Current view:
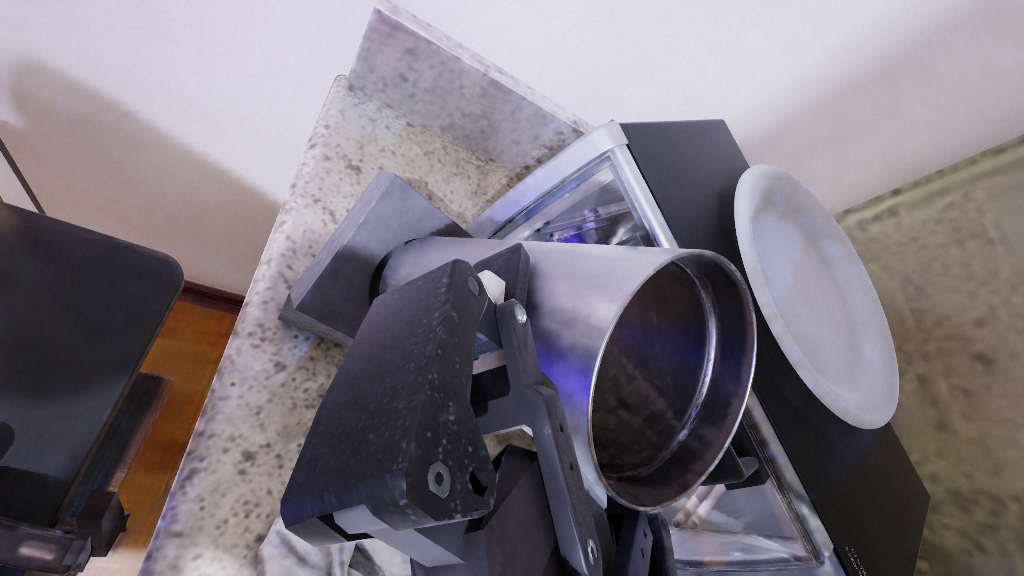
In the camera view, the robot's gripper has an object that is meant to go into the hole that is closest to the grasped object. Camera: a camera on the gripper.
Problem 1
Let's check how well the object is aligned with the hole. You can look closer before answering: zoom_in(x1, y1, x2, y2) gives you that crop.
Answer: zoom_in(280, 70, 730, 520)
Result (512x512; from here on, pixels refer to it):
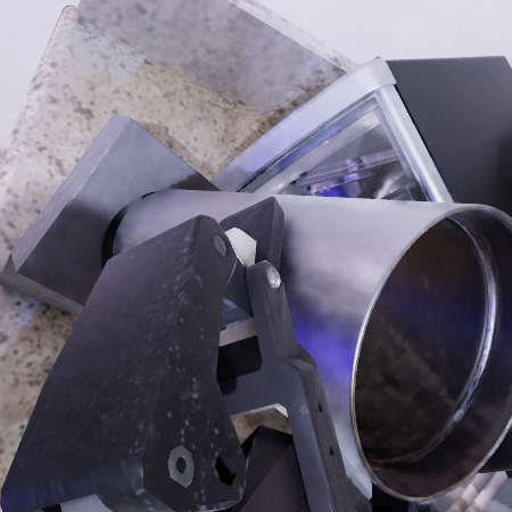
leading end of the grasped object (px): (173, 250)
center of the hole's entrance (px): (163, 251)
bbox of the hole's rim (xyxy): [100, 190, 218, 308]
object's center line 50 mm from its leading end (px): (213, 265)
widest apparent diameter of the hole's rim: 123 px
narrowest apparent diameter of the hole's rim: 111 px
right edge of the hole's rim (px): (218, 242)
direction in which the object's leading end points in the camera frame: [-0.55, -0.14, 0.82]
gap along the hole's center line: 10.9 mm
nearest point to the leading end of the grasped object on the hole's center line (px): (169, 256)
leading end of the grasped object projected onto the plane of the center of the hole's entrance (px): (166, 245)
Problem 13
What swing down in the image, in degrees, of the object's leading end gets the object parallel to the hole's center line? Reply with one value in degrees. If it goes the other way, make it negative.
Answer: -7
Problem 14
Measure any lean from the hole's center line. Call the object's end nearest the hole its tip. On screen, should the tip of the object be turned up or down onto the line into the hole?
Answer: up
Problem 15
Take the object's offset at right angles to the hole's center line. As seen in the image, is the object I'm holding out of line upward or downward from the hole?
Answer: upward
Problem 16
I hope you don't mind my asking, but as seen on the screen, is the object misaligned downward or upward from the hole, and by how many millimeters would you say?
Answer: Upward, 3.2 mm
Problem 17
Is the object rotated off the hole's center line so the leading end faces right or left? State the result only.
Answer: left
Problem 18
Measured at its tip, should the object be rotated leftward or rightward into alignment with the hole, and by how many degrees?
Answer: Rightward, 4°
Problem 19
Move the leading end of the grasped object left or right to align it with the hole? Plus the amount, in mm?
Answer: left, 2.2 mm
